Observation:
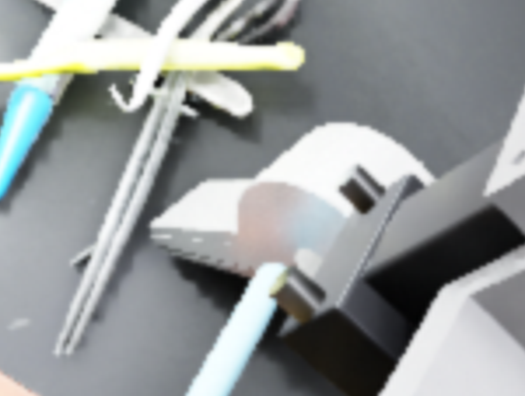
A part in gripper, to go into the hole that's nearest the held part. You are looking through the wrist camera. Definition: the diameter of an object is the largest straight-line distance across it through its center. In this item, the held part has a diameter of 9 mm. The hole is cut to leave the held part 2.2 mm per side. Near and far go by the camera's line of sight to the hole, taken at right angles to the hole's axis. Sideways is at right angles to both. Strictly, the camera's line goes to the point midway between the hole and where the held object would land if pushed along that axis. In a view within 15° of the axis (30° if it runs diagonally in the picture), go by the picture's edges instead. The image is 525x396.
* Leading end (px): x=276, y=271
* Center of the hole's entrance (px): x=314, y=268
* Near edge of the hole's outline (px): x=323, y=260
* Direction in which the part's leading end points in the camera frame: [0.42, -0.57, 0.71]
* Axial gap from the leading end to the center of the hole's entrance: 7.3 mm
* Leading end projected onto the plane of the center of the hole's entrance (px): x=292, y=256
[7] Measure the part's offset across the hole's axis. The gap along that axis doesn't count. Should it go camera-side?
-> Yes.
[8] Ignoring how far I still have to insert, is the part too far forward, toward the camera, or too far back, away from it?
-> It's too far back.
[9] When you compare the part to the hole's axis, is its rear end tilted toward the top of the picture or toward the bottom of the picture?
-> Down
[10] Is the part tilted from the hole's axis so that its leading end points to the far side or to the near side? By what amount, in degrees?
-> 16° to the far side
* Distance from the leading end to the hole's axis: 7.8 mm
